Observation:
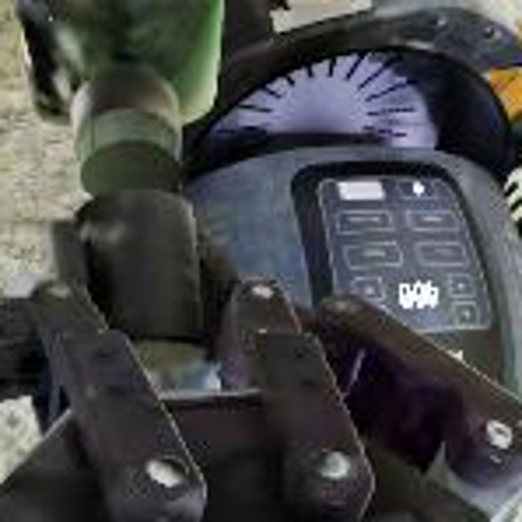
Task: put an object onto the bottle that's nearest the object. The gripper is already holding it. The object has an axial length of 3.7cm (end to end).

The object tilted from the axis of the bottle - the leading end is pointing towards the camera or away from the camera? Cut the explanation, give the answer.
towards
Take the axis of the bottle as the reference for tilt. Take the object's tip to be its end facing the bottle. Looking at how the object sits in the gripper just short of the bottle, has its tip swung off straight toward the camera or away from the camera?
Its tip has swung 11° toward the camera.
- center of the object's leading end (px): (133, 218)
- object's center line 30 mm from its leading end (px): (140, 328)
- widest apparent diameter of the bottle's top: 102 px
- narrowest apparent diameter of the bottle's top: 68 px
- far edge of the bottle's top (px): (132, 207)
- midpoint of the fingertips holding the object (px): (126, 254)
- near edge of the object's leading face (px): (131, 188)
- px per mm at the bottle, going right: 3.7
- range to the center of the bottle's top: 17.1 cm
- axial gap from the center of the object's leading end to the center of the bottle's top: 13 mm
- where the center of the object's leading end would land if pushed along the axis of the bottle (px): (131, 179)
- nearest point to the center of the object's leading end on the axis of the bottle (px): (132, 214)
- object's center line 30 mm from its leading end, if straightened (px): (139, 319)
